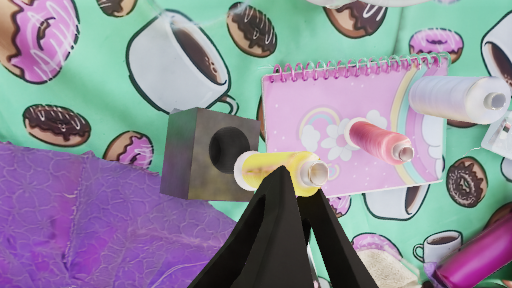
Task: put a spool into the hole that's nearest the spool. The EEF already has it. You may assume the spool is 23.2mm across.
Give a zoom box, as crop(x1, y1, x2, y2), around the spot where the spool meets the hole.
crop(130, 48, 370, 288)
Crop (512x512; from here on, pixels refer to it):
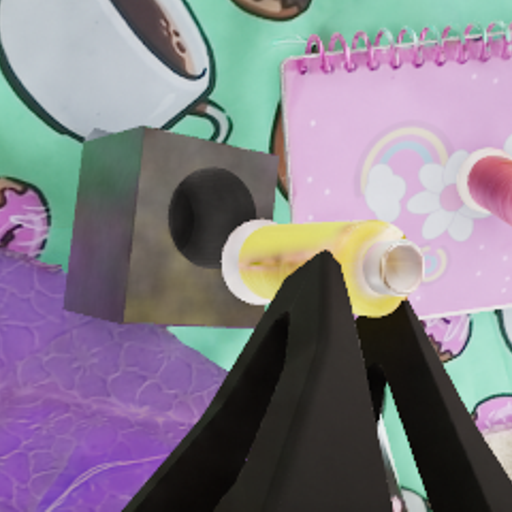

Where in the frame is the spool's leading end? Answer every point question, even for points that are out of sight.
(260, 261)

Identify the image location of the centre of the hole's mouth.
(214, 217)

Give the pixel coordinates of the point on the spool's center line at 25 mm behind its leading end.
(305, 264)

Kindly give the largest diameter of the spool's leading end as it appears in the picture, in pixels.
85

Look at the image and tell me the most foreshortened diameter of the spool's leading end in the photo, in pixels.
77

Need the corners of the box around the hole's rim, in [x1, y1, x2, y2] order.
[168, 167, 256, 269]

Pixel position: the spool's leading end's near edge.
(220, 261)

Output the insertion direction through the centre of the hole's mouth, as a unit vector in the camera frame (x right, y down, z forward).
[-0.59, 0.03, 0.81]

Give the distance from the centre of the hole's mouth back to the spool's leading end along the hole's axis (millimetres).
3.5

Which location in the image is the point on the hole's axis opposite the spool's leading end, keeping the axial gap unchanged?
(221, 217)

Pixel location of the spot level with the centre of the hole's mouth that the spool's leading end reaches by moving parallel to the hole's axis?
(252, 261)

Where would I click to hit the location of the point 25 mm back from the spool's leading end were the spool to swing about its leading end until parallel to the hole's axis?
(320, 265)

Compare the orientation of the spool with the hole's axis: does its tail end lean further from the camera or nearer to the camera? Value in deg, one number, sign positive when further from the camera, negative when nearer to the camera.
-10

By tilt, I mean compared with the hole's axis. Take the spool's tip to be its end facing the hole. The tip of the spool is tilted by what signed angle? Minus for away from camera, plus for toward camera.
-10°

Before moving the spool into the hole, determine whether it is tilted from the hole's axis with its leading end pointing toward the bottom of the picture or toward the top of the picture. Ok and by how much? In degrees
1° down

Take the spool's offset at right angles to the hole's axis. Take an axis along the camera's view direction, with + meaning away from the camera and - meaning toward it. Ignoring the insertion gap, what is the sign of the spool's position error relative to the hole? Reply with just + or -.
+
